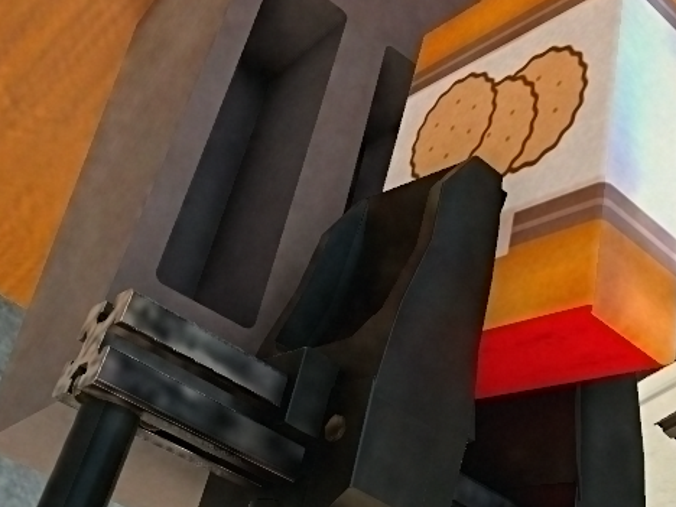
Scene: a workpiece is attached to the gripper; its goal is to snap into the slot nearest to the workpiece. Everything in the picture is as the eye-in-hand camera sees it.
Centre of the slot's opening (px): [388, 204]
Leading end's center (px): [417, 204]
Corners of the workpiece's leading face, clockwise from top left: [422, 33], [480, 81], [410, 414], [331, 368]
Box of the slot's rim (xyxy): [305, 42, 450, 406]
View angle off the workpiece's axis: 47.9 degrees
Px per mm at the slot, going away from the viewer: 3.7
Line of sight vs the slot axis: 46.8 degrees
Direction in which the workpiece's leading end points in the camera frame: [-0.63, 0.31, 0.71]

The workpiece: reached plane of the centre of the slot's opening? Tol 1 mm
No
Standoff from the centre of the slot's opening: 8.1 mm
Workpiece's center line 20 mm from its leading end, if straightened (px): [498, 160]

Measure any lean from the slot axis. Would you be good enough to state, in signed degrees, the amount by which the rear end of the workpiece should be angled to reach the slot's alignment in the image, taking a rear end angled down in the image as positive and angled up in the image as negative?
-4.3°

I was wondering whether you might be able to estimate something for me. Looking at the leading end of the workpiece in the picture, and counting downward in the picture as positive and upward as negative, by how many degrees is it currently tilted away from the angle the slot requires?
-4.3°

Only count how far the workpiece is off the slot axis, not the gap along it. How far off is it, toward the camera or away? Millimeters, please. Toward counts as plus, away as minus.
+2.1 mm

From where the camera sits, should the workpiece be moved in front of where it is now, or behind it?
behind
